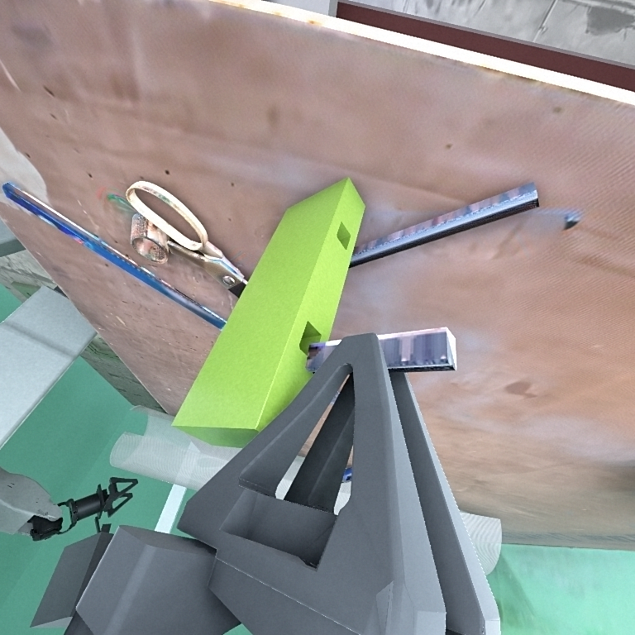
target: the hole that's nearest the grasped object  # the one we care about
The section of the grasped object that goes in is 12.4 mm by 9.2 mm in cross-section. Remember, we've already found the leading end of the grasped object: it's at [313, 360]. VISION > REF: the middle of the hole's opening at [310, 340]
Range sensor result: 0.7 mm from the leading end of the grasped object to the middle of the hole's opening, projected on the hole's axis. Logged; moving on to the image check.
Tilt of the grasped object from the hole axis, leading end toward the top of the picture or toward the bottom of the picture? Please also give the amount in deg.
1° up

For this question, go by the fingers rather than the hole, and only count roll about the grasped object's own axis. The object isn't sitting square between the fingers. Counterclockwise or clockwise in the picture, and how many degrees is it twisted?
Counterclockwise, 10°

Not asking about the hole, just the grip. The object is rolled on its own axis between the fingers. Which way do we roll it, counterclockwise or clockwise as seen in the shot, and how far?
Clockwise, 10°

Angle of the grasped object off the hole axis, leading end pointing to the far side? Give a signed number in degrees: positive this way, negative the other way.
1

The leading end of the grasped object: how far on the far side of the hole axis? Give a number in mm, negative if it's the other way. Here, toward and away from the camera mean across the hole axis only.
-1

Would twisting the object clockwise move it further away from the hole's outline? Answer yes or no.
No

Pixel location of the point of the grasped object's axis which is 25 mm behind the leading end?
[364, 355]

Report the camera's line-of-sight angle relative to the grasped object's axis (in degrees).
51

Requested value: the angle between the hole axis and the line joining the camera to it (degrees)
53

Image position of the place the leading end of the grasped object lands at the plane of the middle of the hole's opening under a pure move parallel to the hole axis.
[312, 360]

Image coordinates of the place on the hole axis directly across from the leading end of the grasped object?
[311, 340]
